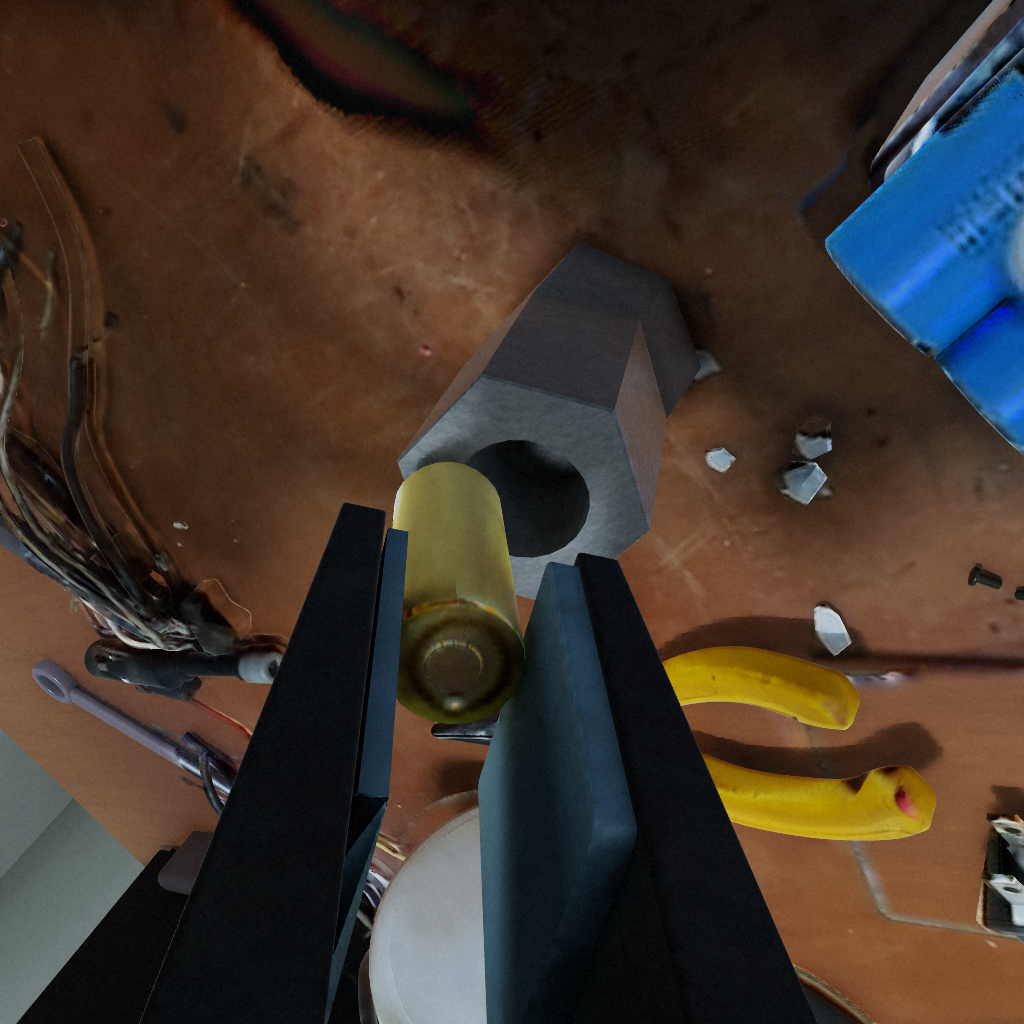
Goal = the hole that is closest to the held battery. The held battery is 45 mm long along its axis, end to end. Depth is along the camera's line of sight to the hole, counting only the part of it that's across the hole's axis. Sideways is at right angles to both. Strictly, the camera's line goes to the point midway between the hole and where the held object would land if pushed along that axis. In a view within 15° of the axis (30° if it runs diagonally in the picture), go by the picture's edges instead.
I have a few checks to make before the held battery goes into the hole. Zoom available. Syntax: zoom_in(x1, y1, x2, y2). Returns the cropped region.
zoom_in(220, 240, 750, 770)
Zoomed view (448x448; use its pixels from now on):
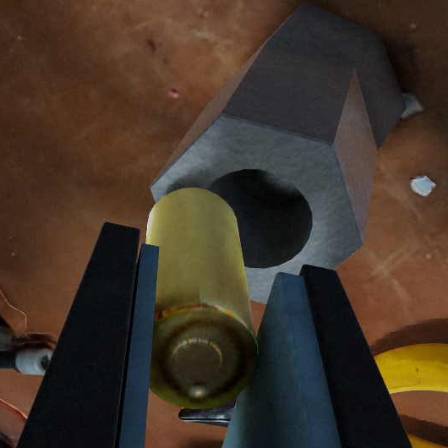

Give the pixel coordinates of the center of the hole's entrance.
[254, 217]

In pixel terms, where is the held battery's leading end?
[192, 224]

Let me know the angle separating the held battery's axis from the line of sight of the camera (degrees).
20 deg

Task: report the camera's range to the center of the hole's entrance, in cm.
14.9 cm

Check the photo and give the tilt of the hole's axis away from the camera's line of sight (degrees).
27 deg

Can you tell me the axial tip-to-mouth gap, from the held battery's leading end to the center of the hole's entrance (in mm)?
4.4 mm

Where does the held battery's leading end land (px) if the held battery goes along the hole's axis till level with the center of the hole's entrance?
[198, 212]

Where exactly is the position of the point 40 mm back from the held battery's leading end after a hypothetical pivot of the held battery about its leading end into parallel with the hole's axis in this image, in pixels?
[116, 363]

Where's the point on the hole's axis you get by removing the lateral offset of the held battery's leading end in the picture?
[250, 228]

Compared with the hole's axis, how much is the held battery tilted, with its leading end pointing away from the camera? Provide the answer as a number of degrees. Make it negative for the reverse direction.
11

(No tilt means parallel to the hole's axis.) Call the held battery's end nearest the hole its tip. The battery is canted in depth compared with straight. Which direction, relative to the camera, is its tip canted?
Away from the camera
